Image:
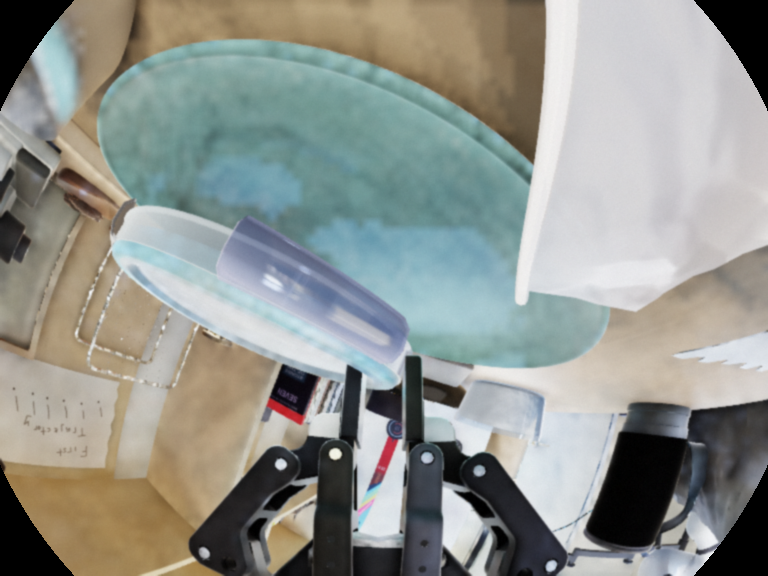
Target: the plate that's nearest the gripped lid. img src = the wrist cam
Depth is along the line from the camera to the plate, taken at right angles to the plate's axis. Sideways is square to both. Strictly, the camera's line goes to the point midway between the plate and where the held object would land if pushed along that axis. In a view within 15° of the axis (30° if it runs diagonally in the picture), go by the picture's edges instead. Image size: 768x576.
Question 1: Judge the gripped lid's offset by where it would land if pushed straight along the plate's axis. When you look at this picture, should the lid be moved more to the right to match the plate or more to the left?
right

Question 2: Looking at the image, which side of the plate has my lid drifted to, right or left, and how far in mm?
Left, 28.5 mm

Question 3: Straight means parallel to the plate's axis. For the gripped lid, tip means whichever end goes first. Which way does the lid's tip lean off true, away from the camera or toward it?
Away

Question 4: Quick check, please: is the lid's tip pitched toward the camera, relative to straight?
No

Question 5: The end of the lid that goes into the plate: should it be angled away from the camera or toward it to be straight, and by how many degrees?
Toward the camera, 8°
